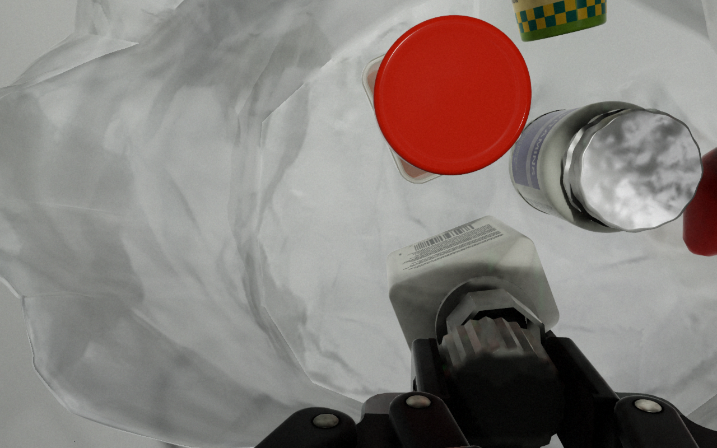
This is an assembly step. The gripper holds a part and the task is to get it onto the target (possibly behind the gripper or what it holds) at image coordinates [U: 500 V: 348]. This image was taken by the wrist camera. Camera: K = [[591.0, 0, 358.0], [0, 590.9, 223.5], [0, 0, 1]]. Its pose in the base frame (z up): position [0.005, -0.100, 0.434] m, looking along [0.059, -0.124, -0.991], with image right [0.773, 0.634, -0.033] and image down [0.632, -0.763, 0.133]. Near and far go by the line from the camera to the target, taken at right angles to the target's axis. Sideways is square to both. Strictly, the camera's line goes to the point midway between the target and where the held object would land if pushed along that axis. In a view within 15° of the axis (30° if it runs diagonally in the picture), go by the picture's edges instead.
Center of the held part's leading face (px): [487, 372]
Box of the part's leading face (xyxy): [428, 316, 547, 425]
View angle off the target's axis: 22.5 degrees
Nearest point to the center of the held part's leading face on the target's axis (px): [501, 351]
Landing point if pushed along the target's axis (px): [486, 369]
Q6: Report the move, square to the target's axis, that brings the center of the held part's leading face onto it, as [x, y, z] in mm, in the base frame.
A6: [-1.1, 7.0, 0.0]
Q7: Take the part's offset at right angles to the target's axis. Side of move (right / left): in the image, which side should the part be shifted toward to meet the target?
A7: Right
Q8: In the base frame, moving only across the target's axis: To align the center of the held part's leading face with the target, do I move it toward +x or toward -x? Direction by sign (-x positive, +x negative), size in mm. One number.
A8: 1.1
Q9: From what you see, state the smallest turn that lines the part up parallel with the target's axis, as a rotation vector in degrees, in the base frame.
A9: [-3, -3, 0]
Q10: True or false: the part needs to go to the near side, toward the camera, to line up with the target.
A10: True
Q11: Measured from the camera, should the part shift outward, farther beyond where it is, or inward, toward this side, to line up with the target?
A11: Inward
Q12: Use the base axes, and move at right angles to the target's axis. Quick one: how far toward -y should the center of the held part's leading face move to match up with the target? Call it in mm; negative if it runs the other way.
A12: -7.0
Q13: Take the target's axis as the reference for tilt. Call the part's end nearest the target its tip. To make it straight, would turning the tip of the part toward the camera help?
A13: No
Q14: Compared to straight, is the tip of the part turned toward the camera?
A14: Yes
